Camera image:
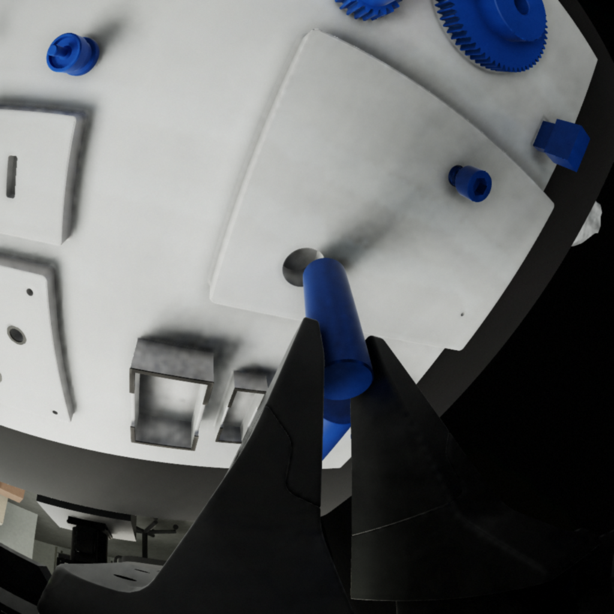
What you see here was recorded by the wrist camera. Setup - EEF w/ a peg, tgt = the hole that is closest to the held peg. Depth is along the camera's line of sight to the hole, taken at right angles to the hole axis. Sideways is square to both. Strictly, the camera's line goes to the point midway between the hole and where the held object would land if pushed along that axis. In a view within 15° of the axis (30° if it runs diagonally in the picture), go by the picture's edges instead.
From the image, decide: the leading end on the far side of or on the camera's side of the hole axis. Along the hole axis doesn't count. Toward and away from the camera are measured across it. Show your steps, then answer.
Leading end at (324, 276), hole at (304, 268)
Gap along the axis ≈ 6.6 mm
Pushed straight in, it lands at (319, 267)
Its miss has a component of 6.5 px away from the camera
Scale that way ≈ 2.2 px/mm
Offset = 6.5 / 2.2 = 3.0 mm
Final answer: Far side

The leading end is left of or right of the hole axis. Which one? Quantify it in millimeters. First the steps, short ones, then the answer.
Leading end at (324, 276), hole at (304, 268)
Gap along the axis ≈ 6.6 mm
Pushed straight in, it lands at (319, 267)
Its miss has a component of 13.8 px right
Scale that way ≈ 2.6 px/mm
Offset = 13.8 / 2.6 = 5.3 mm
Final answer: Right, 5.3 mm

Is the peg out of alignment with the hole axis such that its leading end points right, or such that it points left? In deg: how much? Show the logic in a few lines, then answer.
Leading end at (324, 276)
30 mm back along its center line: (333, 330)
If it were straight, that would be at (351, 327)
The difference has a component of 17.0 px left
At about 3.39 px/mm, that's 17.0 / 3.39 = 5.0 mm
Its rear end leans asin(5.0 / 30) = 10° that way, so its leading end points right
Final answer: Right, 10°
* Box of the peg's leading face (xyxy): [302, 257, 346, 294]
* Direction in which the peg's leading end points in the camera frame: [-0.05, -0.61, 0.79]
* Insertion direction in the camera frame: [-0.22, -0.58, 0.79]
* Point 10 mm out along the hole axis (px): (310, 281)
